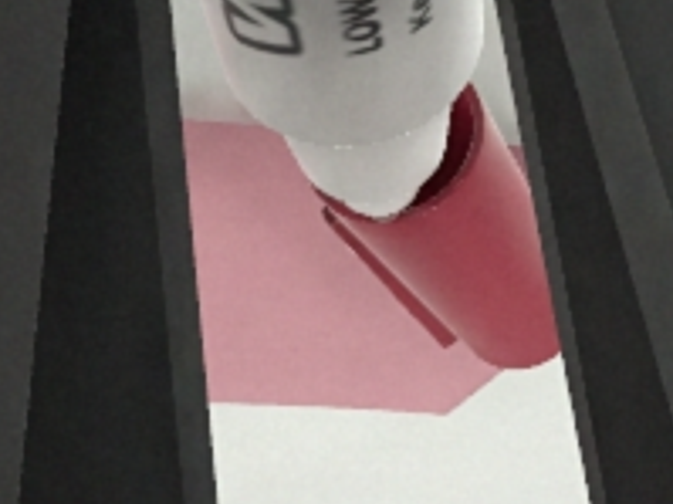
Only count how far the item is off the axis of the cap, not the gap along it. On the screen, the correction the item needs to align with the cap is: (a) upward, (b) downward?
(a) upward

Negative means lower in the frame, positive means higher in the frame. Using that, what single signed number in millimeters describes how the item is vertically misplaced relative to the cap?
-9.3 mm

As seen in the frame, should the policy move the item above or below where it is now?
Above

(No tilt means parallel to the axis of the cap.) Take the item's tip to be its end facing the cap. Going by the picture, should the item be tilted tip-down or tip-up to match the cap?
tip-up

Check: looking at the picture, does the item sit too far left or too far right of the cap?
Too far right

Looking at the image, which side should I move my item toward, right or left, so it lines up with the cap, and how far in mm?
Left, 0.8 mm

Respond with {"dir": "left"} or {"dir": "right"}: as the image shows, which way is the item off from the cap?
{"dir": "right"}

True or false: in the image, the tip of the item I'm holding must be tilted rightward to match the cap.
True
